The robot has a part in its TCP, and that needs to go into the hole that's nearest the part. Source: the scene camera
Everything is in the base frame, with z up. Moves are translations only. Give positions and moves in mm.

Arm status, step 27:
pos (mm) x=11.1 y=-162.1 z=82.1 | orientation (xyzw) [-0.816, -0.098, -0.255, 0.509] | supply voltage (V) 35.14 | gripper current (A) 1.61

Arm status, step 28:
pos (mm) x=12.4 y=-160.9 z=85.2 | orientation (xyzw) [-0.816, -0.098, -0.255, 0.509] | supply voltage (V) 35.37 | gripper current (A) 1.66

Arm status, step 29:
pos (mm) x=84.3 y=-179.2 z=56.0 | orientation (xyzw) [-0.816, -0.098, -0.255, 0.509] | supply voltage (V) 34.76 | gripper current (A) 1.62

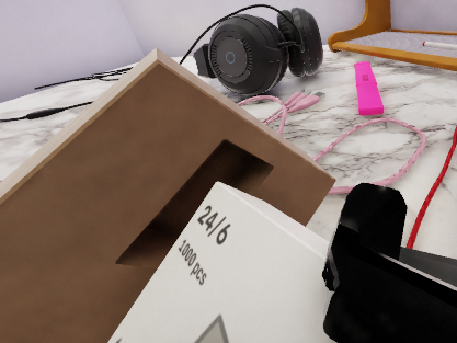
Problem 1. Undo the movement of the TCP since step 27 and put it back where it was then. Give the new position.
x=11.1 y=-162.1 z=82.1
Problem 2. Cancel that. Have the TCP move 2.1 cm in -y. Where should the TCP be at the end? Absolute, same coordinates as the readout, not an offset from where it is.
x=84.3 y=-200.2 z=56.0
